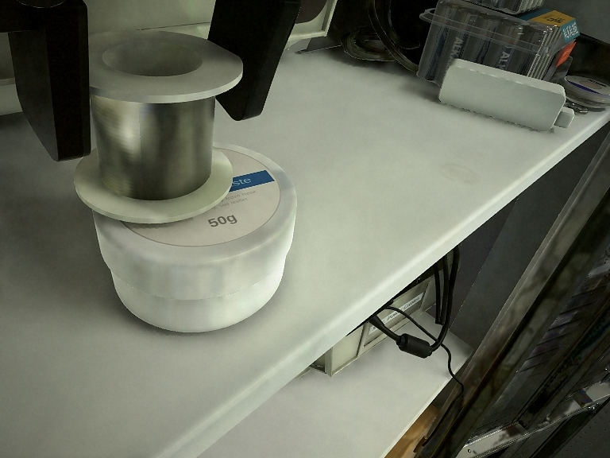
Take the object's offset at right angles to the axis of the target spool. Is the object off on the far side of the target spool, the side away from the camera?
Yes

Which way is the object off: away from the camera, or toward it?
away

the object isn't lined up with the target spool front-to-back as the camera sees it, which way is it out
back, away from the camera

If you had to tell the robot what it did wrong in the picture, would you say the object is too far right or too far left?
I'd say it's too far left.

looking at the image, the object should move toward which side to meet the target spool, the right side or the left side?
the right side
